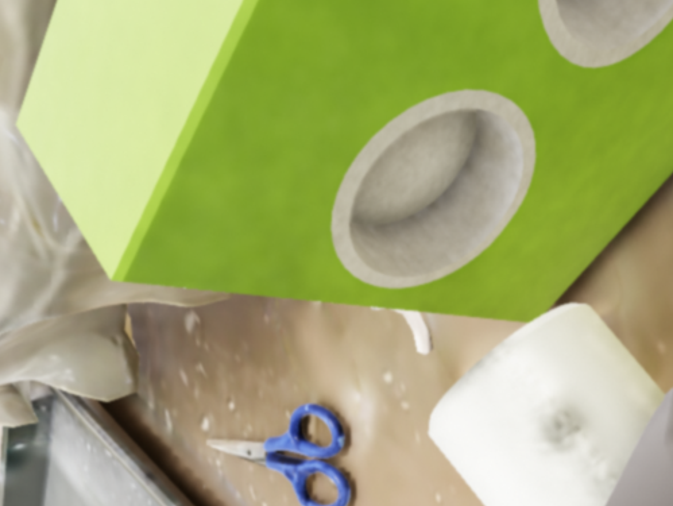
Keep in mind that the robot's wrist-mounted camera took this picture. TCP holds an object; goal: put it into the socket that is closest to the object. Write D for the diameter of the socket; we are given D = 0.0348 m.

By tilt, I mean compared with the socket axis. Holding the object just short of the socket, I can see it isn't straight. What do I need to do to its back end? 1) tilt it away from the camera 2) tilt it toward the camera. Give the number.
2

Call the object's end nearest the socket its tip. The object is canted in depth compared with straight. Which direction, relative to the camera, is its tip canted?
Toward the camera

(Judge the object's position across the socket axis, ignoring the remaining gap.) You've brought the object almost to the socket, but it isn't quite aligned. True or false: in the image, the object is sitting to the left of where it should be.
True

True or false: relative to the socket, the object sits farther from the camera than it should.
True
